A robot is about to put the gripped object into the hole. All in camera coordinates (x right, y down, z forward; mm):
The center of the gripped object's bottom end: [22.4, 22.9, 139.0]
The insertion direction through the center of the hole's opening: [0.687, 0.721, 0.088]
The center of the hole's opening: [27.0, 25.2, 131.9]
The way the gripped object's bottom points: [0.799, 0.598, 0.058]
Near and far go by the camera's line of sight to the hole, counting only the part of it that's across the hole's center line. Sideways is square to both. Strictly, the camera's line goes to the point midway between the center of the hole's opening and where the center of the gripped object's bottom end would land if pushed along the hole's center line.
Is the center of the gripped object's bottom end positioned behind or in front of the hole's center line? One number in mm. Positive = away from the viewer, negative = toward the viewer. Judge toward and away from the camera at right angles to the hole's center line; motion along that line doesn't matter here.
+7.5
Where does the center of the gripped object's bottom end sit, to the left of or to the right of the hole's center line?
left
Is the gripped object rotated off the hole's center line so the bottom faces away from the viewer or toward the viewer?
toward
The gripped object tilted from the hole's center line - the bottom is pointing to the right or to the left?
right
